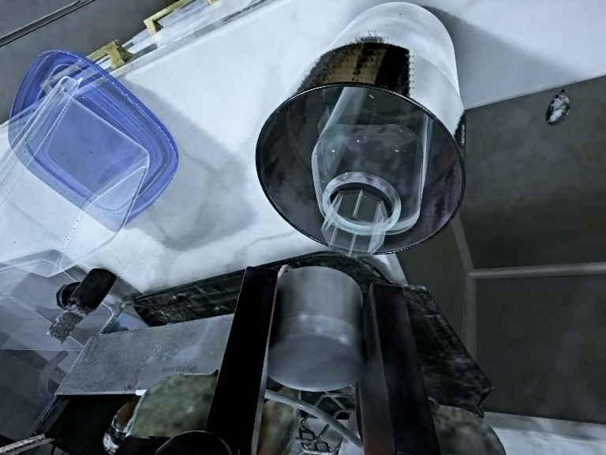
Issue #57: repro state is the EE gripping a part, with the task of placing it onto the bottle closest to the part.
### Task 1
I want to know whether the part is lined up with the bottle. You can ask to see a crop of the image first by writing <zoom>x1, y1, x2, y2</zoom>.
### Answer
<zoom>240, 140, 470, 370</zoom>
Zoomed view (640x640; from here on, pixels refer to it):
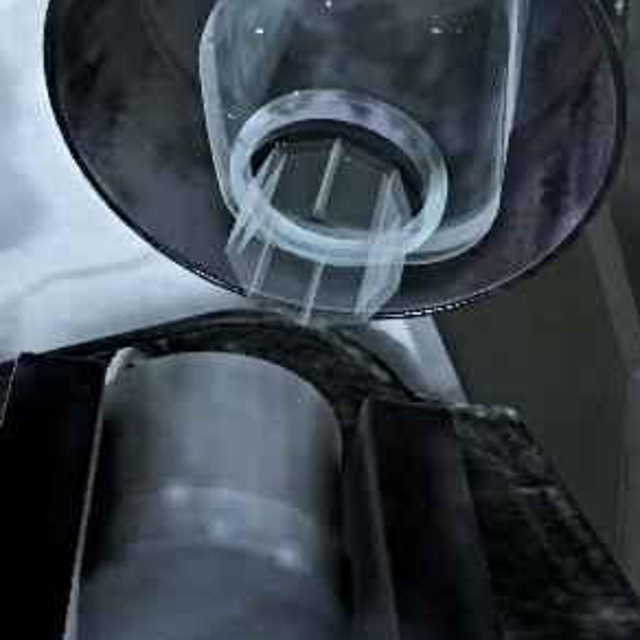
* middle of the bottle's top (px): (310, 270)
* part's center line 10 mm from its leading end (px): (207, 533)
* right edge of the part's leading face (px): (336, 456)
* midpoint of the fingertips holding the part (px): (215, 449)
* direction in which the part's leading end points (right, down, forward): [0.05, -0.65, 0.76]
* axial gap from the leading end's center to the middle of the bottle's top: 23.1 mm
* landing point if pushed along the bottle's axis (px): (270, 258)

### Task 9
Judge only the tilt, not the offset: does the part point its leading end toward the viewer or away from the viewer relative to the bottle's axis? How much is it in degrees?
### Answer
away, 7.5°

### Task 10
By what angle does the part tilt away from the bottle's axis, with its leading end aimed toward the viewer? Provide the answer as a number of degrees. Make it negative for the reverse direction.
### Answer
-7.5

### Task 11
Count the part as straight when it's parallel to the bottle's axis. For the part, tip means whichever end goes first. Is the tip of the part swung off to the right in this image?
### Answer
No.

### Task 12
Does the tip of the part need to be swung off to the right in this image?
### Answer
Yes.
